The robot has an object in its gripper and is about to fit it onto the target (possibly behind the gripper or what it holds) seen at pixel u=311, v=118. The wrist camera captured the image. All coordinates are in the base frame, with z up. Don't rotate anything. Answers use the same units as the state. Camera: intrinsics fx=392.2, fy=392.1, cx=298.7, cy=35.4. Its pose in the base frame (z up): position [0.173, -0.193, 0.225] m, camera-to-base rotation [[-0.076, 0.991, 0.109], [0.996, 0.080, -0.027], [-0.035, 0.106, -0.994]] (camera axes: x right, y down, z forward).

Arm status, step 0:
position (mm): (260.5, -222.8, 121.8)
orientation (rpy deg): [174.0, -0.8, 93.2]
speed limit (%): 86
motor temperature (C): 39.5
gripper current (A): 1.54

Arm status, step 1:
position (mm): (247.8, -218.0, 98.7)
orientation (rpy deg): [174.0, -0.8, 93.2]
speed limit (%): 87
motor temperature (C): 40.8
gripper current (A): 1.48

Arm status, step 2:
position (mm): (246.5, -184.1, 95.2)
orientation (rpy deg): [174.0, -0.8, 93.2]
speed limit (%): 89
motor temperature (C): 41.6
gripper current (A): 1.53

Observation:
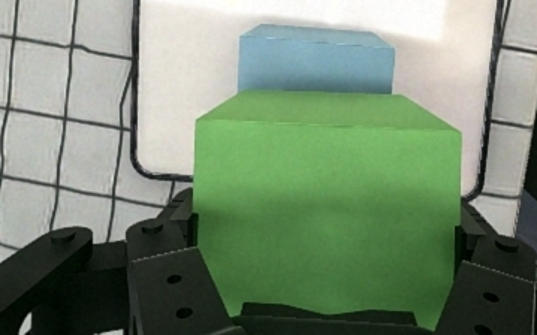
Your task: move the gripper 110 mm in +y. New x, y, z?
(246.5, -74.1, 95.2)
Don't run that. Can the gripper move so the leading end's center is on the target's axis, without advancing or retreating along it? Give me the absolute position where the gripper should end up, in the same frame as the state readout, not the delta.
(225.0, -189.9, 95.2)
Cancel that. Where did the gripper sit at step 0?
(260.5, -222.8, 121.8)
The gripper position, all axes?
(246.5, -184.1, 95.2)
